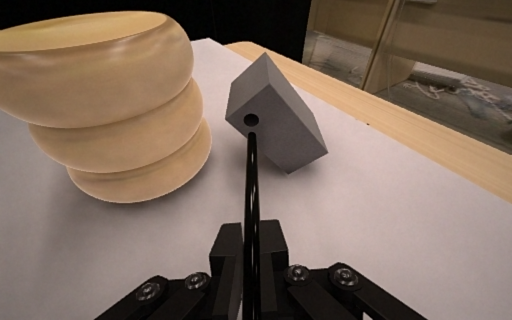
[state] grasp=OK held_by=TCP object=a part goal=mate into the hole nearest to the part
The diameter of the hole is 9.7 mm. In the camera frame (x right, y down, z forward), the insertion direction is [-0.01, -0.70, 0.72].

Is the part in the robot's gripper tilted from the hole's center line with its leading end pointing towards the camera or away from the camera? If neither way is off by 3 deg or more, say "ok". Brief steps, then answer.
If it were straight, the part would be seen about 37° from end-on
It's seen about 36° from end-on
Its tail end leans 37 - 36 = 1° towards the camera, so its leading end points away from the camera
Final answer: ok
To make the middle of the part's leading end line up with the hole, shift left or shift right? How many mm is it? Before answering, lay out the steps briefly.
Leading end at x=251, y=133, hole at x=251, y=120
Gap along the axis ≈ 3.8 mm
Pushed straight in, it lands at x=251, y=129
Its miss has a component of 0.7 px right
Scale that way ≈ 1.59 px/mm
Offset = 0.7 / 1.59 = 0.4 mm
Final answer: 0.4 mm left
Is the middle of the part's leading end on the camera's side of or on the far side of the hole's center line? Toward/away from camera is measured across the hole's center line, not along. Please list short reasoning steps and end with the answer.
Leading end at x=251, y=133, hole at x=251, y=120
Gap along the axis ≈ 3.8 mm
Pushed straight in, it lands at x=251, y=129
Its miss has a component of 9.6 px away from the camera
Scale that way ≈ 1.32 px/mm
Offset = 9.6 / 1.32 = 7.3 mm
Final answer: Far side
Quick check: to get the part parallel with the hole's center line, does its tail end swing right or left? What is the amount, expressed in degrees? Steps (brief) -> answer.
Leading end at x=251, y=133
50 mm back along its center line: x=252, y=199
If it were straight, that would be at x=251, y=200
The difference has a component of 1.1 px right
At about 2.2 px/mm, that's 1.1 / 2.2 = 0.5 mm
Its tail end leans asin(0.5 / 50) = 1° that way, so its leading end points left
Final answer: 1 deg left
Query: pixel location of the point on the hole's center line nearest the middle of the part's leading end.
x=251, y=123
